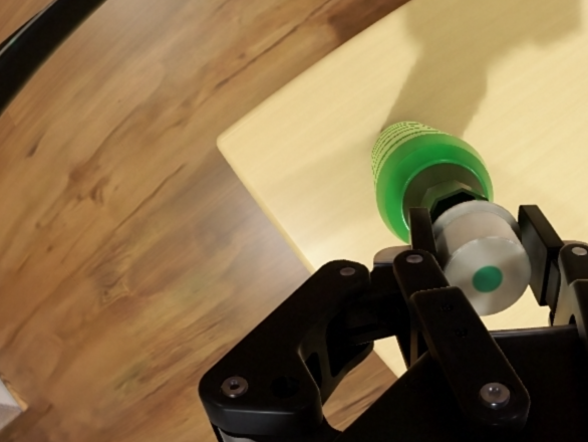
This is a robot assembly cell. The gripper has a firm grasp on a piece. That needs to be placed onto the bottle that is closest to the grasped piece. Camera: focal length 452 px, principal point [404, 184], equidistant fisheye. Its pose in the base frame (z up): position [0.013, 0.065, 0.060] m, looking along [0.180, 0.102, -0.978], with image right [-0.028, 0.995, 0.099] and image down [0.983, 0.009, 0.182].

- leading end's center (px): [473, 245]
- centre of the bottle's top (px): [460, 224]
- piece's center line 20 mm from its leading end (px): [485, 273]
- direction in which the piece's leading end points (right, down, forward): [-0.06, -0.34, 0.94]
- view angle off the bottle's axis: 20°
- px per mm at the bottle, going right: 2.5
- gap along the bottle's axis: 14.0 mm
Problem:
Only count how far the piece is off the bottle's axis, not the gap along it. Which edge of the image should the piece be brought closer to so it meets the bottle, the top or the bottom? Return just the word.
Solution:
top
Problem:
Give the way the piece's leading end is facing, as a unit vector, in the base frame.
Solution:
[-0.16, 0.03, -0.99]
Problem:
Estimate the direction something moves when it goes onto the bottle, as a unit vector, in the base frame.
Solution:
[0.00, 0.00, -1.00]
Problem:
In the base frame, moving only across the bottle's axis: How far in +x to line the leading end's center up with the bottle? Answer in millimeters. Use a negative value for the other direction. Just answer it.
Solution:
-4.1
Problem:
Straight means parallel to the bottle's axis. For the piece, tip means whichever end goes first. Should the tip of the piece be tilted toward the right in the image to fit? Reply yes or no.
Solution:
no
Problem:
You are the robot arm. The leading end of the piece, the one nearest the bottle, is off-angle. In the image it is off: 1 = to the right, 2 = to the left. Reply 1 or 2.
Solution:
1
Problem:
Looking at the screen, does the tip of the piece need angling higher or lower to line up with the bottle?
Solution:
Lower
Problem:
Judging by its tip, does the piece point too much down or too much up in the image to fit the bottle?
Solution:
up
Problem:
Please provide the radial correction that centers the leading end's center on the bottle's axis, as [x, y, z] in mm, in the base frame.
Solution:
[-4.1, -2.0, 0.0]
